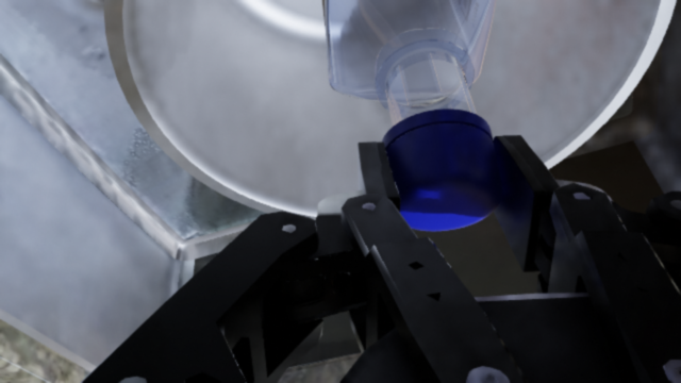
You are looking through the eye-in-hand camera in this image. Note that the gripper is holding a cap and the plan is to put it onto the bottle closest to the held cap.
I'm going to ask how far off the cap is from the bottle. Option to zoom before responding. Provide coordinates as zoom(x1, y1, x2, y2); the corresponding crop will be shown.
zoom(330, 50, 540, 260)
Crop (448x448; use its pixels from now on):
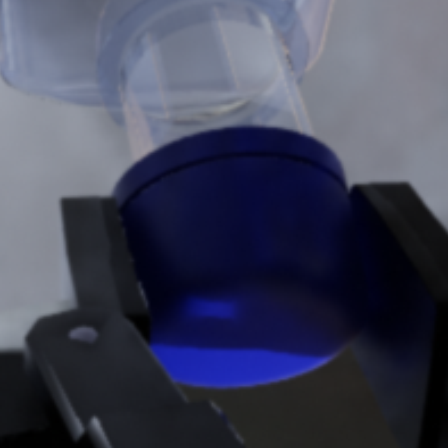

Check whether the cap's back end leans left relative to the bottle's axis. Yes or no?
yes

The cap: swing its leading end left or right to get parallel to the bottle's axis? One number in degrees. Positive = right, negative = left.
-4.3

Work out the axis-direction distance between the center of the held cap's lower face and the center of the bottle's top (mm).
9.6 mm

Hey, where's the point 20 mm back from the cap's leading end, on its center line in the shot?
[247, 328]

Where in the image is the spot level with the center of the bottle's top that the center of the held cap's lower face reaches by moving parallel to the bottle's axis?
[213, 149]

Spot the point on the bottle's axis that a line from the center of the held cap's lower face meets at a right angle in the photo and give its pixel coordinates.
[240, 210]

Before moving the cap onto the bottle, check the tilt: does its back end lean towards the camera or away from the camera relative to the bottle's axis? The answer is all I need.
away

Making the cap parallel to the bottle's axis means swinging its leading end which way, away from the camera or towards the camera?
away

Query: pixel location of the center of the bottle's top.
[227, 161]

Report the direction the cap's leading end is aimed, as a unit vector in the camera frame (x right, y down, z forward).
[-0.06, -0.86, 0.50]

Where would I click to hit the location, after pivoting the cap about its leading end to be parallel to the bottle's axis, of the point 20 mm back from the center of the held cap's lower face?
[255, 312]

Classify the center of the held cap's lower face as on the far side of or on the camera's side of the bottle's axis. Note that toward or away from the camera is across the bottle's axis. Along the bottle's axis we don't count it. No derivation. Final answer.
camera's side

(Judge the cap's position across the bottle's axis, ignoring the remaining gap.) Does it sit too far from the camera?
No.

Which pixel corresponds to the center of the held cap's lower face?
[225, 198]

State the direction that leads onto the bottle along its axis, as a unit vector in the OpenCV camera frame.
[-0.08, -0.76, 0.64]
